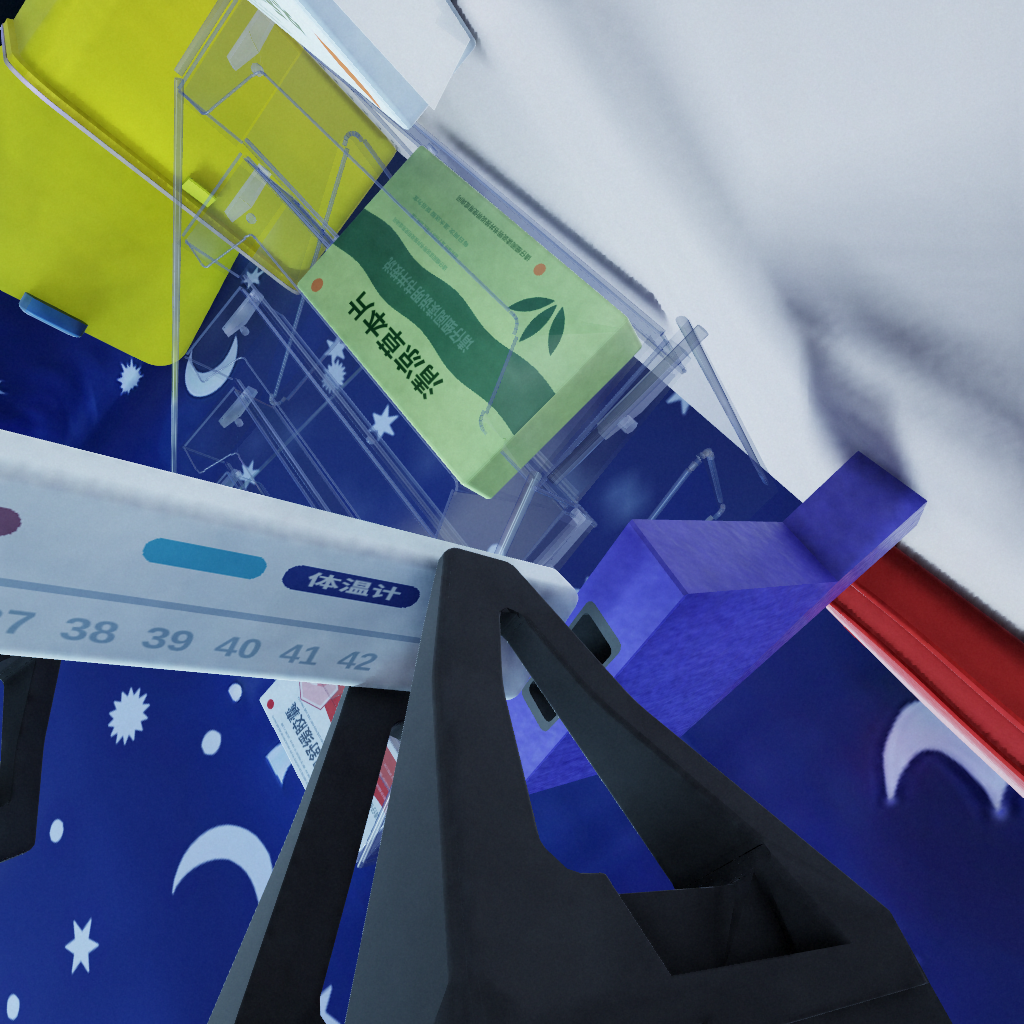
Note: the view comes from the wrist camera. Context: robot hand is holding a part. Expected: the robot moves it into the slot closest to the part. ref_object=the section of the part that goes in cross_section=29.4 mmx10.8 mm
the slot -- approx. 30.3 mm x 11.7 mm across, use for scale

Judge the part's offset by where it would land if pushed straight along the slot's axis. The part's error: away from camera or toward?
Toward the camera.
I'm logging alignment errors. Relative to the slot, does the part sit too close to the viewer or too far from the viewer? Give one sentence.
It sits too close to the viewer.
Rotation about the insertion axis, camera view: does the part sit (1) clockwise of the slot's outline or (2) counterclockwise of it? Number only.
2
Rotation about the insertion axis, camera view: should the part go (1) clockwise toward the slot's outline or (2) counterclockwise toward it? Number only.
1
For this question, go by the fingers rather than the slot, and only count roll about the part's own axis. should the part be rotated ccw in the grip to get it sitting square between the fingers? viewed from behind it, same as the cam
no
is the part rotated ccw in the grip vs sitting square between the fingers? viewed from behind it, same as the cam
yes
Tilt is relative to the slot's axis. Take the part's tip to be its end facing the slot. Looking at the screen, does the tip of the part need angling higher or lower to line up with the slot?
Higher
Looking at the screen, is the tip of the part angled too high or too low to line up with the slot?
Too low
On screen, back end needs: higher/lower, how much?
Lower, 12°
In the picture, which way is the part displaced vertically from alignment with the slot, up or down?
Up
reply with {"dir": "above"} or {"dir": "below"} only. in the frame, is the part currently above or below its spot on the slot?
{"dir": "above"}
